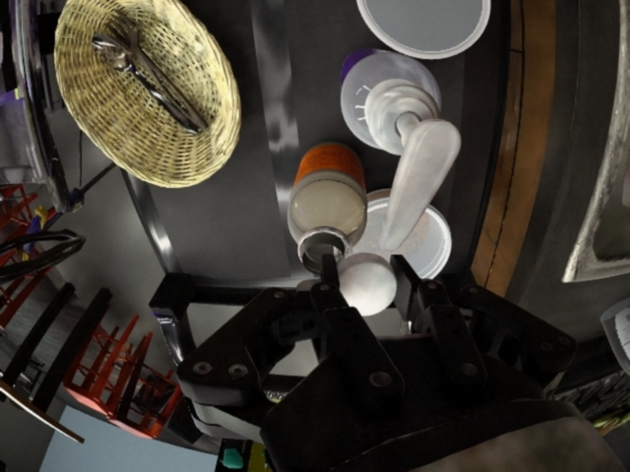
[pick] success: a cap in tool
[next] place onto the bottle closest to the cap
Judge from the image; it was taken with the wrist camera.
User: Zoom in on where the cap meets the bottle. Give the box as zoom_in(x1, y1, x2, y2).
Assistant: zoom_in(260, 160, 500, 400)
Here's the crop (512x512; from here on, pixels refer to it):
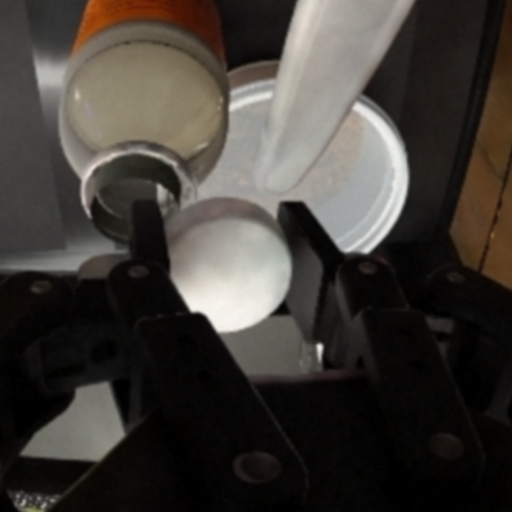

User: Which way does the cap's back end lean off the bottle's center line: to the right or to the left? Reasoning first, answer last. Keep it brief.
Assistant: Leading end at (220,258)
10 mm back along its center line: (225,280)
If it were straight, that would be at (222,287)
The difference has a component of 2.8 px to the right
At about 4.1 px/mm, that's 2.8 / 4.1 = 0.7 mm
Its back end leans asin(0.7 / 10) = 4° that way, so its leading end points to the left
Final answer: right

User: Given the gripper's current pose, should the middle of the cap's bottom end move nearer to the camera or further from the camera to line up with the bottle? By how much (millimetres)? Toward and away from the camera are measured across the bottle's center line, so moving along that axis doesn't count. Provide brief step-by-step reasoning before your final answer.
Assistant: Leading end at (220,258), bottle at (139,198)
Gap along the axis ≈ 30.6 mm
Pushed straight on, it lands at (216,183)
Its miss has a component of 15.6 px nearer to the camera
Scale that way ≈ 2.65 px/mm
Offset = 15.6 / 2.65 = 5.9 mm
Final answer: further, 5.9 mm

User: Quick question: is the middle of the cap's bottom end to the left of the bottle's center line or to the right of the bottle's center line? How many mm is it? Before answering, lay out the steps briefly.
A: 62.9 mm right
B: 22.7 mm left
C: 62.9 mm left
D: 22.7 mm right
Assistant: Leading end at (220,258), bottle at (139,198)
Gap along the axis ≈ 30.6 mm
Pushed straight on, it lands at (216,183)
Its miss has a component of 77.3 px to the right
Scale that way ≈ 3.4 px/mm
Offset = 77.3 / 3.4 = 22.7 mm
Final answer: D

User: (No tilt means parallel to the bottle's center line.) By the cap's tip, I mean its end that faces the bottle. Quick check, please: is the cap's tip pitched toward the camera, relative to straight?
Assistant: No

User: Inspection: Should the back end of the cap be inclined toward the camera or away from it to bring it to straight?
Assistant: The back end should be inclined 13° away from the camera.
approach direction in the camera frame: [0.08, -0.59, 0.80]
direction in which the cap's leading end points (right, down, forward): [0.02, -0.40, 0.92]
